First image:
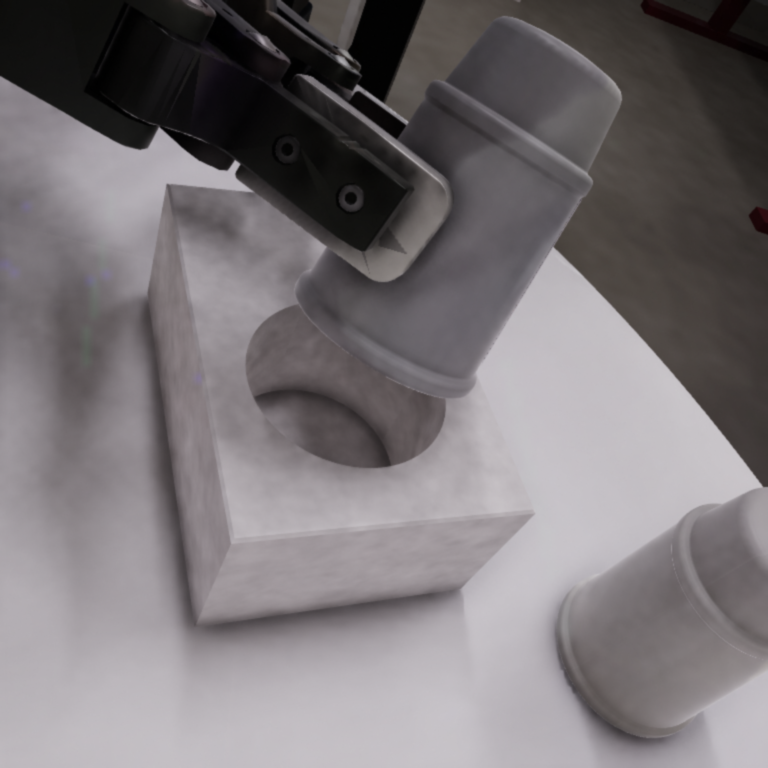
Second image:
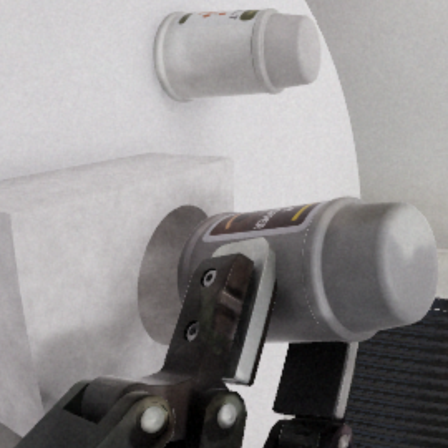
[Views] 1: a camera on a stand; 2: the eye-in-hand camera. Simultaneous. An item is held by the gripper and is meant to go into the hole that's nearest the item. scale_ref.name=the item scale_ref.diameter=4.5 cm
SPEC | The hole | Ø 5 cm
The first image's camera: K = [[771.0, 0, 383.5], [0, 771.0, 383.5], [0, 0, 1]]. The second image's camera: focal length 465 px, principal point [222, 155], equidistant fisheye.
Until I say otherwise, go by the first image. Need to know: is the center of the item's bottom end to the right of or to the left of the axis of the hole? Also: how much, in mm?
Right, 2.7 mm
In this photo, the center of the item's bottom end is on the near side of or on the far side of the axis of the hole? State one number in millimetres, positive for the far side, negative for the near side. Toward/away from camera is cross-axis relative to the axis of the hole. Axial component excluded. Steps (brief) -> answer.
The first image: leading end at [382, 340], hole at [349, 378]
The second image: leading end at [231, 279], hole at [182, 276]
Let g be the gap along the axis, d the offset away from the first image's camera, and s the offset to the right in the first image
s ≈ 2.7 mm
In the first image it looks 10.8 mm out along the axis: 0.68 g + 0.73 d - 0.01 s = 10.8
In the second image it looks 16.0 mm out along the axis: 0.85 g - 0.52 d + 0.09 s = 16.0
Solving: g = 17.6 mm, d = -1.6 mm
Answer: -1.6
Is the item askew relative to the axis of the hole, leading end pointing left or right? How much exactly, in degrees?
Left, 3°
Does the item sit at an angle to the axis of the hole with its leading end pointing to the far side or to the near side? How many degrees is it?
Near side, 26°
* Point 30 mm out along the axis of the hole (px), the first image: [393, 291]
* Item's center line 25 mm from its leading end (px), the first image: [441, 243]
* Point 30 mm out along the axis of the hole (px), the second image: [261, 292]
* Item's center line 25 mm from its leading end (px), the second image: [286, 277]
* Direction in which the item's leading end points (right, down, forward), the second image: [-0.63, 0.22, 0.74]
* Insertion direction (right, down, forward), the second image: [-0.87, -0.05, 0.48]
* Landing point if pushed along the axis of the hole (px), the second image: [187, 270]
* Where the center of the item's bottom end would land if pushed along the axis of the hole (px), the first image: [357, 388]
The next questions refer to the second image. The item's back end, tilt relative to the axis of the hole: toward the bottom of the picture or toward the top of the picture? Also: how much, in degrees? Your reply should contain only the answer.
Up, 8°
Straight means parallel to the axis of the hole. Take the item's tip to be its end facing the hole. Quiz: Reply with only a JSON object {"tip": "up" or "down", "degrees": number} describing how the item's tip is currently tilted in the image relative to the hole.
{"tip": "down", "degrees": 8}
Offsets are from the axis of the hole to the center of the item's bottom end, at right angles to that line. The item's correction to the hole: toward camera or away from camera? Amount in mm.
Toward camera, 2.1 mm.
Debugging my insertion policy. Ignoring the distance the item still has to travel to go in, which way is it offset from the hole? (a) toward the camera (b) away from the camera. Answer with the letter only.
b
